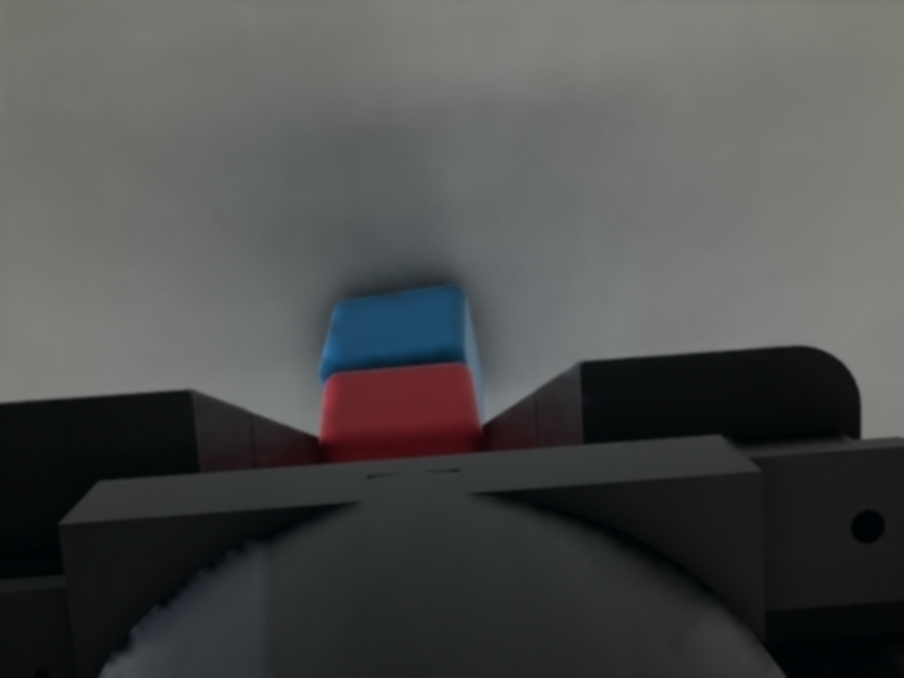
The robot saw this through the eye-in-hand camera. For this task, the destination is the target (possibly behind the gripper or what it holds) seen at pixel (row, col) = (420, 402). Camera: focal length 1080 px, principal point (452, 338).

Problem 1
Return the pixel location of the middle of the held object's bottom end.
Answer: (403, 431)

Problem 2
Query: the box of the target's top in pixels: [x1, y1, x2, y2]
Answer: [317, 353, 483, 482]

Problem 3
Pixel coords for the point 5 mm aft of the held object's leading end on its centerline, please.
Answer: (404, 445)

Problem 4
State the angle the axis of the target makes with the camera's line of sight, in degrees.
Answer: 36.0°

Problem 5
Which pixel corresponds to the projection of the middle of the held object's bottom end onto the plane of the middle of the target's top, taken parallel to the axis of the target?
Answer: (405, 412)

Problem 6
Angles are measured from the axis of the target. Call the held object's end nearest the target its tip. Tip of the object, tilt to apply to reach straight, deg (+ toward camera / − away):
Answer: 8.4°

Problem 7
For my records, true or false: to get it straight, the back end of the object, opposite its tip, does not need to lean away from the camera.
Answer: False

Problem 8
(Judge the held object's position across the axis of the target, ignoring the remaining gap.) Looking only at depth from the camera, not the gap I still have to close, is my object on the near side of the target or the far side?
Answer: It's on the near side.

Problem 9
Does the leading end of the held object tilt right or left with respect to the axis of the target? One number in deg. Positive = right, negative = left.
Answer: -3.8

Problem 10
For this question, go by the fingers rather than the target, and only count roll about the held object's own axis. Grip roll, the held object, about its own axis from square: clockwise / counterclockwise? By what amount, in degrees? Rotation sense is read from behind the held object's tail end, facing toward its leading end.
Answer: counterclockwise, 0.9°

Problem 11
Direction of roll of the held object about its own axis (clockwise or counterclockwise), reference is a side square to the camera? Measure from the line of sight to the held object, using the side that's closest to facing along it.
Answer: counterclockwise

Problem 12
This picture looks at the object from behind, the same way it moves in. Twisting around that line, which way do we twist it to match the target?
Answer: Counterclockwise.

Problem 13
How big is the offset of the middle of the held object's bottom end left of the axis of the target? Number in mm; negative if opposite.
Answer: -0.4
